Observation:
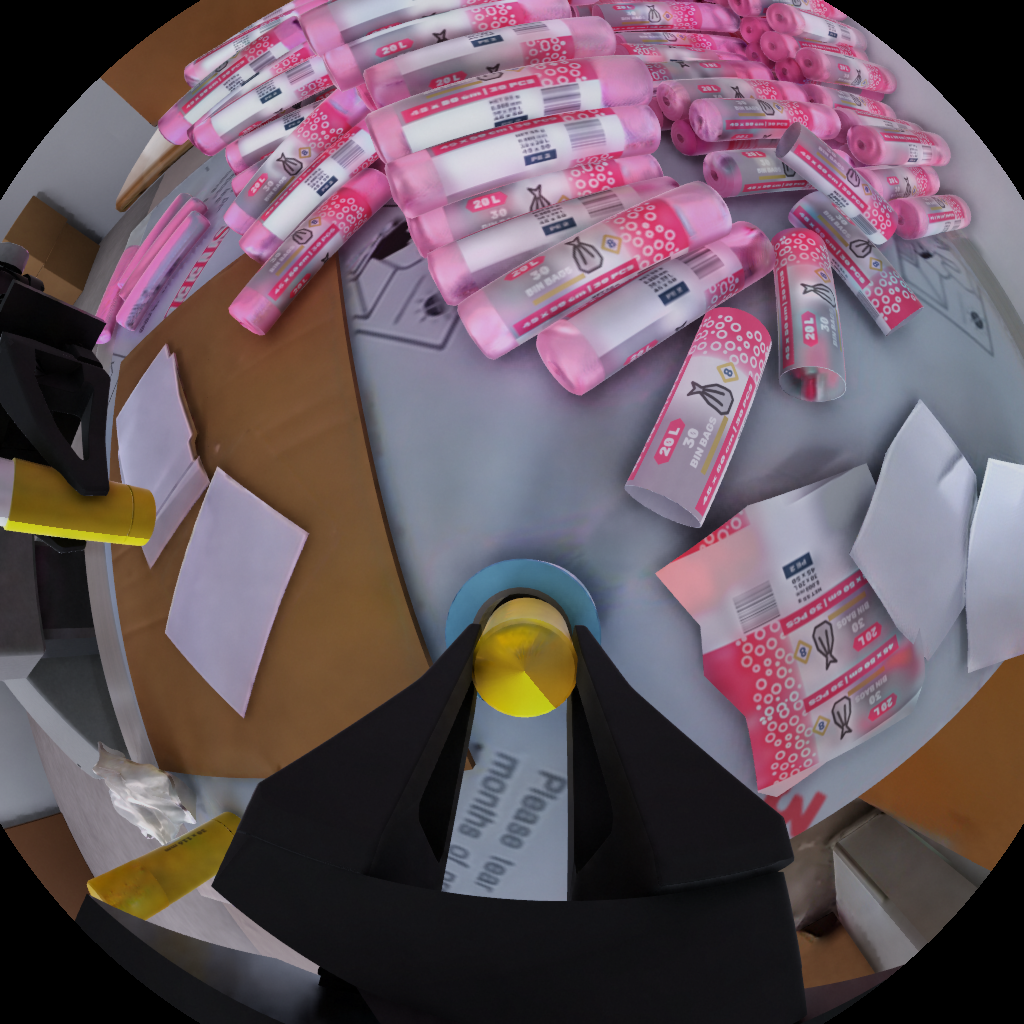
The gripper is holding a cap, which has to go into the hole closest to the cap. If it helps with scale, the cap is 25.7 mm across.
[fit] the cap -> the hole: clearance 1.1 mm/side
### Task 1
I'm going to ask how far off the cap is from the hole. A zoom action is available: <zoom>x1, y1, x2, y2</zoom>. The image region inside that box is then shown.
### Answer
<zoom>440, 550, 620, 730</zoom>
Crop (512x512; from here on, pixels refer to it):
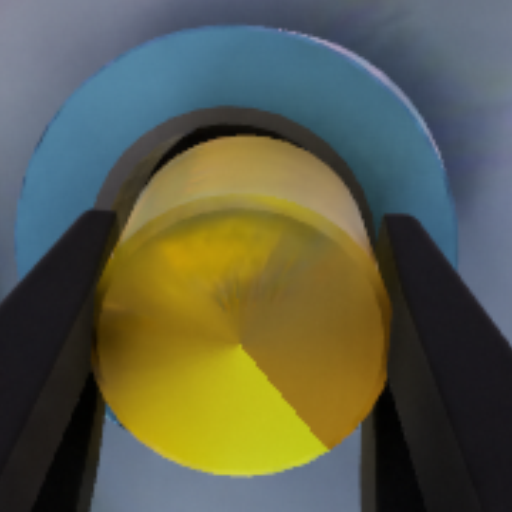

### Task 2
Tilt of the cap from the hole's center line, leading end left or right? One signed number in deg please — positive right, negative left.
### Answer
-7

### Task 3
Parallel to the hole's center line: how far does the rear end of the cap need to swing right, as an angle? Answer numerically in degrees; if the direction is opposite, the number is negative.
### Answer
-7

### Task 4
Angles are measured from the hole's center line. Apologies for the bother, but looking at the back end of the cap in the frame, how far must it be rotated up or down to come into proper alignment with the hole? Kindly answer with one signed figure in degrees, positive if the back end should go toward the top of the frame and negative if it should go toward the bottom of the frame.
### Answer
+6°

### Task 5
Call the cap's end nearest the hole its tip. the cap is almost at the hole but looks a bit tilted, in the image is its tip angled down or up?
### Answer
its tip is angled up.

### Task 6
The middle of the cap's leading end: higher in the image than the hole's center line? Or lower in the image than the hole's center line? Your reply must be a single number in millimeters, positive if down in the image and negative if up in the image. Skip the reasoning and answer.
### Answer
-0.1

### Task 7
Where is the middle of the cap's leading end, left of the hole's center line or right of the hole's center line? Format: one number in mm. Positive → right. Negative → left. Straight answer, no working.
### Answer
2.0
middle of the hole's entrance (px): (230, 250)
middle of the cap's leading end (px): (245, 252)
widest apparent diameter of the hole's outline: 254 px
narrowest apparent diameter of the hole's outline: 245 px
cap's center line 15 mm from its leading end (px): (243, 294)
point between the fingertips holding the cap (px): (244, 261)
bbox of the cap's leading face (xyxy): [125, 135, 366, 363]
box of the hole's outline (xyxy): [106, 124, 357, 372]
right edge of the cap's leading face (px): (366, 250)
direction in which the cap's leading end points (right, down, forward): [0.05, 0.04, 1.00]

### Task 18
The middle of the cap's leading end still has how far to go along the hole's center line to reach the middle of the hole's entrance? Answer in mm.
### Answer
Hard to tell when looking along the axis: probably 0 to 13 mm. A side view would settle it.
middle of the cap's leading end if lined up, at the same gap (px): (226, 253)
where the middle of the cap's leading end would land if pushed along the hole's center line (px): (248, 249)
